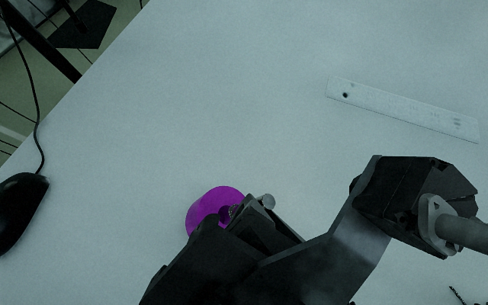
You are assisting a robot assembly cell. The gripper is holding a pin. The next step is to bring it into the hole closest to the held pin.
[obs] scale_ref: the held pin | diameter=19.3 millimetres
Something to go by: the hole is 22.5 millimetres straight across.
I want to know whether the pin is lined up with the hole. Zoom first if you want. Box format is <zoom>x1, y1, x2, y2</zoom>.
<zoom>200, 160, 300, 260</zoom>
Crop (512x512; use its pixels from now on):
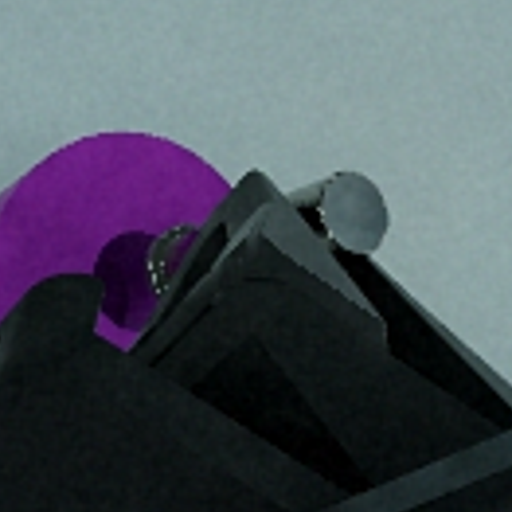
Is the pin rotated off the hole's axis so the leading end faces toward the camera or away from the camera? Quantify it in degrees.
0°
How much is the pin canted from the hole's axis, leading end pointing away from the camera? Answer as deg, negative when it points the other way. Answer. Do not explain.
0
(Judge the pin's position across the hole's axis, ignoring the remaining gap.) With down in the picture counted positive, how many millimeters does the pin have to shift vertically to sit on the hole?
-2 mm
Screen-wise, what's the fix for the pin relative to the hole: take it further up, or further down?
Take it further up on the screen.
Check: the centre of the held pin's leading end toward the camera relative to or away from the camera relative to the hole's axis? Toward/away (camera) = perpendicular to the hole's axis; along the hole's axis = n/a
Away
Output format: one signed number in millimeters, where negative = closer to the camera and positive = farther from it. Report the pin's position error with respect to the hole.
2
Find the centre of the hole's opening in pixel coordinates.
(137, 280)
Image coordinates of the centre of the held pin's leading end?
(184, 271)
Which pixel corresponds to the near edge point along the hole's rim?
(94, 296)
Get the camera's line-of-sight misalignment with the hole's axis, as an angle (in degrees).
25
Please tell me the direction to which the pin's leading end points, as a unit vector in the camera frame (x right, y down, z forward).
[-0.47, 0.40, 0.79]
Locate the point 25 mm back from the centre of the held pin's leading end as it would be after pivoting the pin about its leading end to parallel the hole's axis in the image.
(240, 250)
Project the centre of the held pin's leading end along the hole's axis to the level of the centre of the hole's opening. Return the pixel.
(146, 285)
